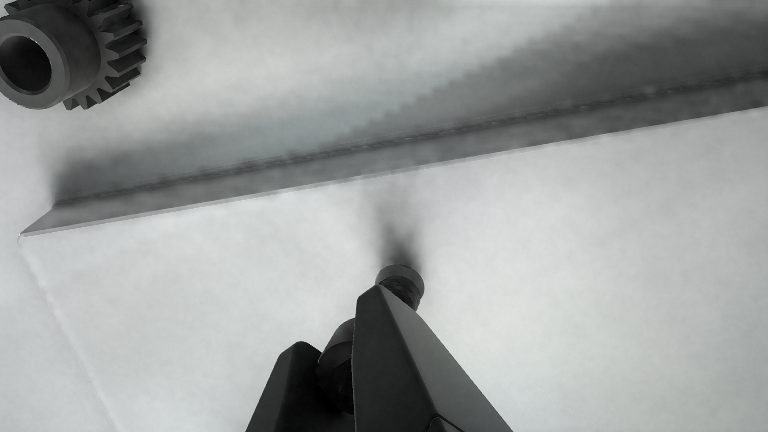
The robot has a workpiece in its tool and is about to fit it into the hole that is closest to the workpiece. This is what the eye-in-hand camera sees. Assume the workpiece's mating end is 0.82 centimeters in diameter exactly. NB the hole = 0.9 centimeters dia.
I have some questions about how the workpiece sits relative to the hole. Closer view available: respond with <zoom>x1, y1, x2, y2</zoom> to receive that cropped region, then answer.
<zoom>350, 240, 450, 340</zoom>
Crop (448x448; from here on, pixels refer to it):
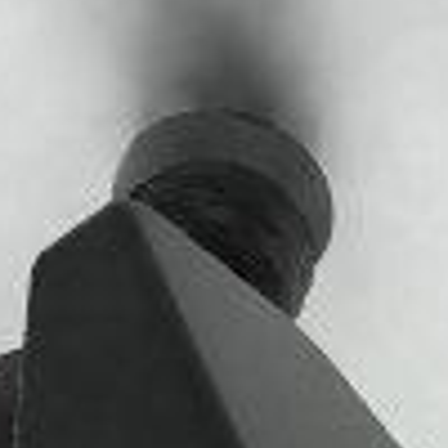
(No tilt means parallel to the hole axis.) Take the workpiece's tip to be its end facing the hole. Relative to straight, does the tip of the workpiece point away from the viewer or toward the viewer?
away
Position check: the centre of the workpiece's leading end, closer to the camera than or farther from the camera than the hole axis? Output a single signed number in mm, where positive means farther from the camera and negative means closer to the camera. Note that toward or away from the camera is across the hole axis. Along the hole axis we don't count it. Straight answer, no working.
0.0
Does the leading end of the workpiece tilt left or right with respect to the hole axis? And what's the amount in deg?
Right, 4 degrees
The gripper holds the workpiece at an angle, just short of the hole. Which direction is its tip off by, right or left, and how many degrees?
Right, 4 degrees
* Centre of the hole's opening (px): (221, 207)
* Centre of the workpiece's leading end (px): (216, 247)
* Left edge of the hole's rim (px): (116, 175)
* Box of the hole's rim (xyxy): [114, 112, 331, 299]
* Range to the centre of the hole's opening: 13.2 cm
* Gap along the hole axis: 2.8 mm
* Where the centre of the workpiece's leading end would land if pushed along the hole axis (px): (227, 209)
